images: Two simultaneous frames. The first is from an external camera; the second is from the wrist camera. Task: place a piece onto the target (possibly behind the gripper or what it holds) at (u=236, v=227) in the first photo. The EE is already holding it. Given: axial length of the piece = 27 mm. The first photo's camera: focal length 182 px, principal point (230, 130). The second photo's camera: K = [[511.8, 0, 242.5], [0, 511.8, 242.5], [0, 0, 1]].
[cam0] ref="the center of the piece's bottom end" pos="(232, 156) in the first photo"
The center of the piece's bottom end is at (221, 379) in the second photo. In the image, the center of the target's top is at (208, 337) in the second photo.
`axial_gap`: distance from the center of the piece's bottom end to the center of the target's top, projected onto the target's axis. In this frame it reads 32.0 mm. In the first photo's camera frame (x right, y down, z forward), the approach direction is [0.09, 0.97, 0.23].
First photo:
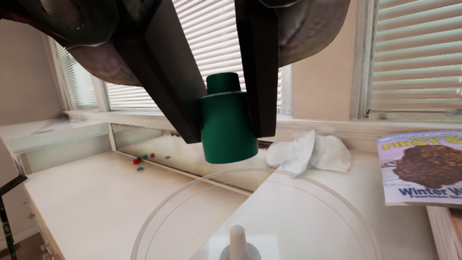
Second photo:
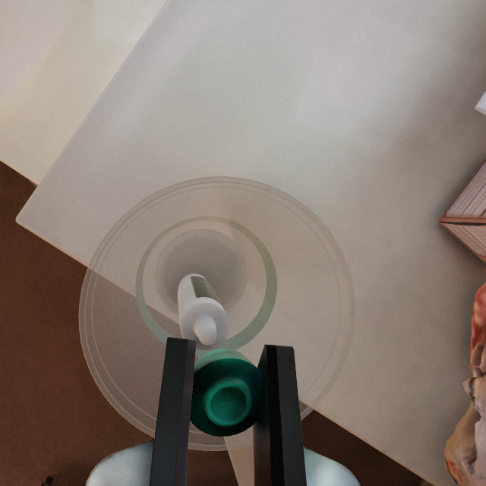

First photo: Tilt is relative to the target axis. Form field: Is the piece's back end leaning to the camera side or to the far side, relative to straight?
The back end leans 7.1° to the far side.

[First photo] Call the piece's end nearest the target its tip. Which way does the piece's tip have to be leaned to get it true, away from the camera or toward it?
Away

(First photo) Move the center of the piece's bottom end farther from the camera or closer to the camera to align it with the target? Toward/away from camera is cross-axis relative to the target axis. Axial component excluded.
Farther

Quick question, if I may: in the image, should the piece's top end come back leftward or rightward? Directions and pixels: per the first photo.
It should come back 1.7° rightward.

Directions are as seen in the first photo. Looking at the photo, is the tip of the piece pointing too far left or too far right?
It's pointing too far right.
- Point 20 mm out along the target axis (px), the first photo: (232, 182)
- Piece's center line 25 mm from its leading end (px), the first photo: (223, 82)
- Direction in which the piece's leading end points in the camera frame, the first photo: [0.12, 0.99, 0.11]
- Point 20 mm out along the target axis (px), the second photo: (213, 353)
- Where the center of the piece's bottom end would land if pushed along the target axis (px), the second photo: (211, 348)
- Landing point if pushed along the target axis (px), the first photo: (239, 234)

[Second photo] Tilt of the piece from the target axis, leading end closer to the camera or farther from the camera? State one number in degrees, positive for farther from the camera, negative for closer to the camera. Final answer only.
7.2

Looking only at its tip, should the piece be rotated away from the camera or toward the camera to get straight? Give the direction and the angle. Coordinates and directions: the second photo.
Toward the camera, 7.2°

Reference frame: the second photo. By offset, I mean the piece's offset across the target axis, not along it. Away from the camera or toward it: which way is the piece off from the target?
away

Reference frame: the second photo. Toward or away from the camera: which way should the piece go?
Toward the camera
